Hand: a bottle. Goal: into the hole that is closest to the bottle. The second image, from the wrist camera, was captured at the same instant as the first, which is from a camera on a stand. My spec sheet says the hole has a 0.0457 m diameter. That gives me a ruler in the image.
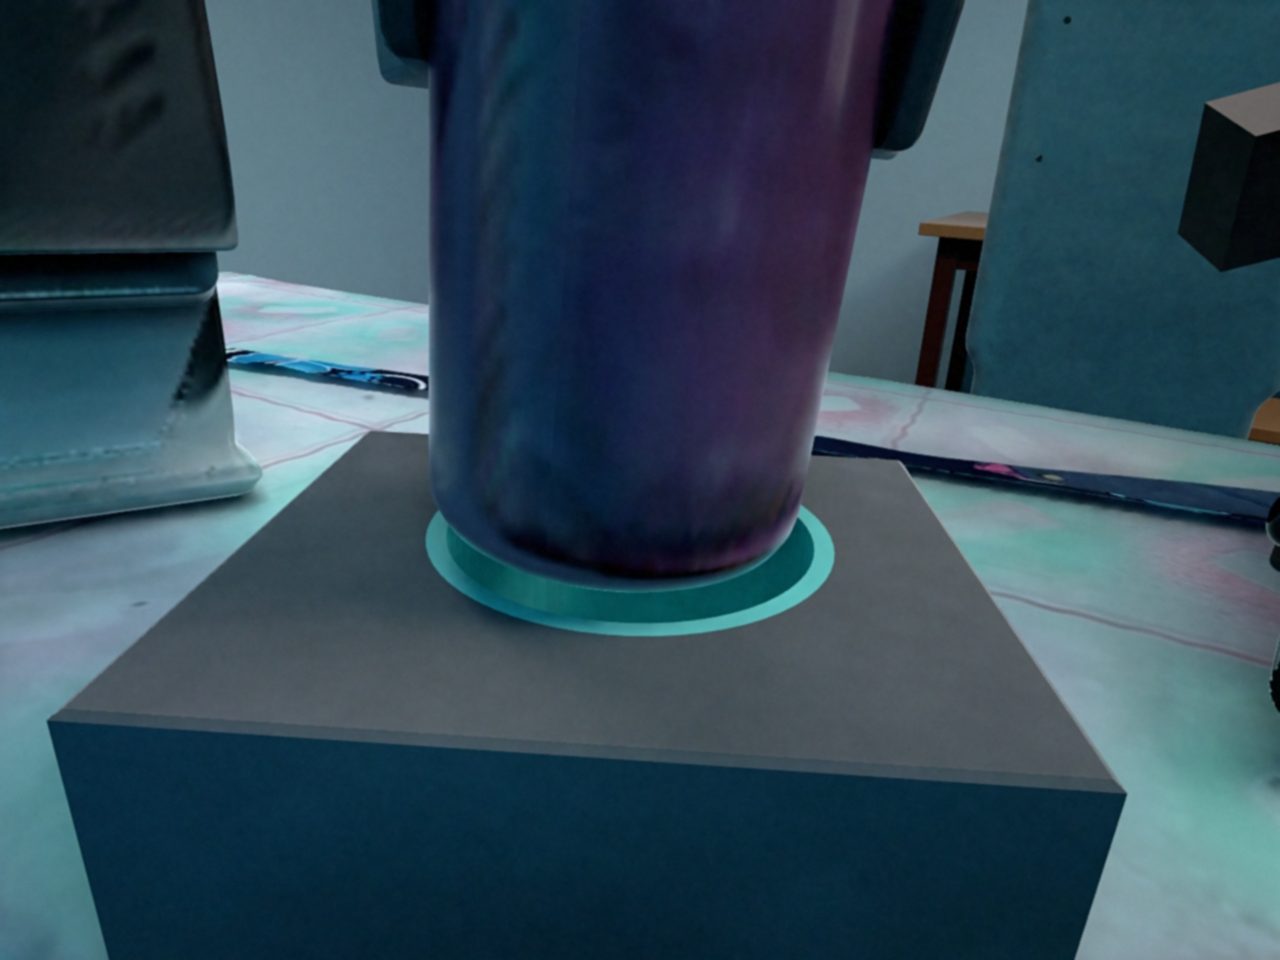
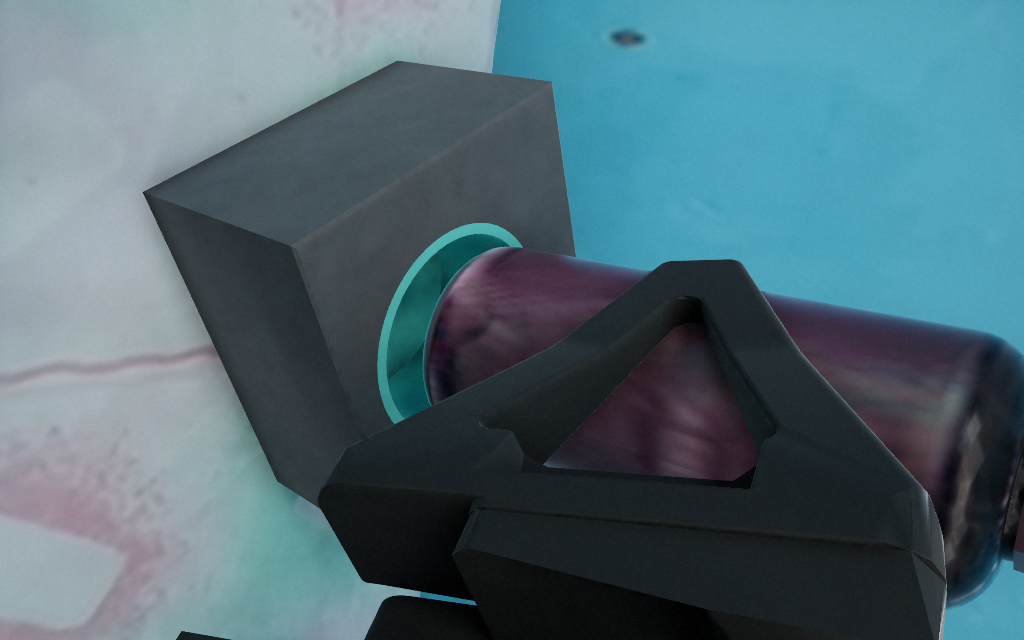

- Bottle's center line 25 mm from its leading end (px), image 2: (576, 366)
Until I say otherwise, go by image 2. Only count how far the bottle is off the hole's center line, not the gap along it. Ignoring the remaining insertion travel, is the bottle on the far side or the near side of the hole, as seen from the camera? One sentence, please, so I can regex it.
It is on the far side.
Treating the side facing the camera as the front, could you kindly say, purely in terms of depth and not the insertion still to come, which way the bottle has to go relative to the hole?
Toward the front
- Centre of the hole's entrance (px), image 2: (463, 334)
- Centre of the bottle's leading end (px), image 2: (483, 341)
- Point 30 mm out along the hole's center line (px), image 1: (641, 288)
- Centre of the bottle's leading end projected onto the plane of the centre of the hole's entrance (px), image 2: (472, 337)
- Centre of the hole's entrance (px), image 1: (631, 528)
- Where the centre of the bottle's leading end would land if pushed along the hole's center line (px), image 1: (612, 534)
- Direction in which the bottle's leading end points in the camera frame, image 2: [-0.78, -0.19, 0.59]
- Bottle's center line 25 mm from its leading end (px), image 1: (633, 308)
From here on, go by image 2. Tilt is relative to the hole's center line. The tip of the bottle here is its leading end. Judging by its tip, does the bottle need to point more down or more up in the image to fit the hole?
up
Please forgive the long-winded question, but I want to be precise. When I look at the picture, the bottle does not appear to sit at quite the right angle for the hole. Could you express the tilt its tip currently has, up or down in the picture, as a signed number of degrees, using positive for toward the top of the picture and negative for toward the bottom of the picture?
-5°
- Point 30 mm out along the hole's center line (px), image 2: (572, 377)
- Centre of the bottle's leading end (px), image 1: (613, 509)
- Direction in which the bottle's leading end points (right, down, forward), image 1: [-0.10, 0.90, 0.42]
